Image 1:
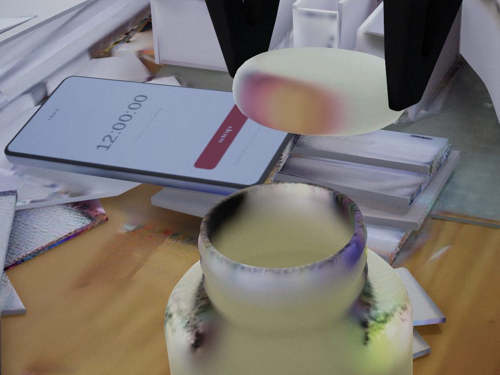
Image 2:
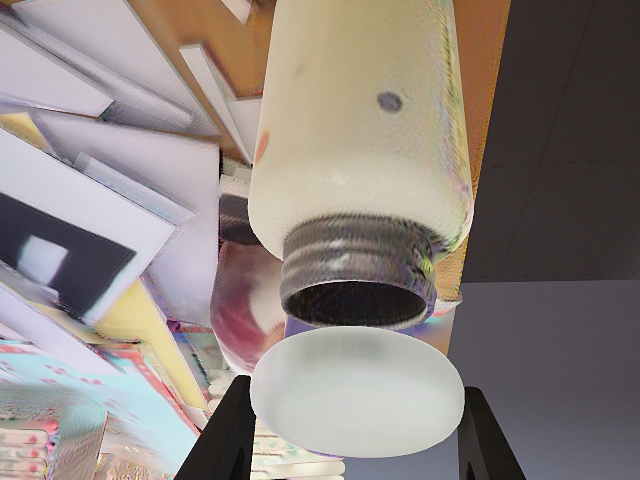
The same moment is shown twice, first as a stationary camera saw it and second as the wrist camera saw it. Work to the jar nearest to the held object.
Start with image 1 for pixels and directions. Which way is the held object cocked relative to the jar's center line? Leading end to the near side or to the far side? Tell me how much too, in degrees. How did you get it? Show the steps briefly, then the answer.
If it were straight, the held object would be seen about 62° from end-on
It's seen about 73° from end-on
Its back end leans 73 - 62 = 11° to the far side, so its leading end points to the near side
Answer: 11 deg to the near side

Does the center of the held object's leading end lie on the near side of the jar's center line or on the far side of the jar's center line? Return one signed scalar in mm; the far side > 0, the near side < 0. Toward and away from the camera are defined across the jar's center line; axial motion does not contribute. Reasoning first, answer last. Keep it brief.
Image 1: leading end at [318, 114], jar at [281, 224]
Image 2: leading end at [356, 368], jar at [357, 309]
Let g be the gap along the axis, d the offset away from image 1's camera, and s the offset to the right in image 1
s ≈ 12.6 mm
In image 1 it looks 31.2 mm out along the axis: 0.83 g + 0.55 d - 0.01 s = 31.2
In image 2 it looks 14.8 mm out along the axis: 0.94 g - 0.3 d - 0.19 s = 14.8
Solving: g = 24.6 mm, d = 19.8 mm
Answer: +19.8

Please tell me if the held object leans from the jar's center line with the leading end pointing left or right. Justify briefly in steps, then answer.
Leading end at [318, 114]
10 mm back along its center line: [320, 81]
If it were straight, that would be at [317, 83]
The difference has a component of 3.5 px right
At about 3.48 px/mm, that's 3.5 / 3.48 = 1.0 mm
Its back end leans asin(1.0 / 10) = 6° that way, so its leading end points left
Answer: Left

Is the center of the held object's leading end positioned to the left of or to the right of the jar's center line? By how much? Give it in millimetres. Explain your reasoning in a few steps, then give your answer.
Leading end at [318, 114], jar at [281, 224]
Gap along the axis ≈ 24.6 mm
Pushed straight on, it lands at [322, 185]
Its miss has a component of 42.5 px right
Scale that way ≈ 3.38 px/mm
Offset = 42.5 / 3.38 = 12.6 mm
Answer: 12.6 mm right
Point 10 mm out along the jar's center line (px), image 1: [279, 194]
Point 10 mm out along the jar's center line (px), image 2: [356, 340]
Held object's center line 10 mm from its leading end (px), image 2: [355, 408]
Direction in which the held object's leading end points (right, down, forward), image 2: [0.08, -0.76, 0.64]
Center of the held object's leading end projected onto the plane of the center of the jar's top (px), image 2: [358, 278]

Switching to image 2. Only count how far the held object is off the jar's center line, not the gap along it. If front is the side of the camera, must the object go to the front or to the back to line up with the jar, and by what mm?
To the back, 23.4 mm.

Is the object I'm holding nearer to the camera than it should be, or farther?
It's nearer than it should be.
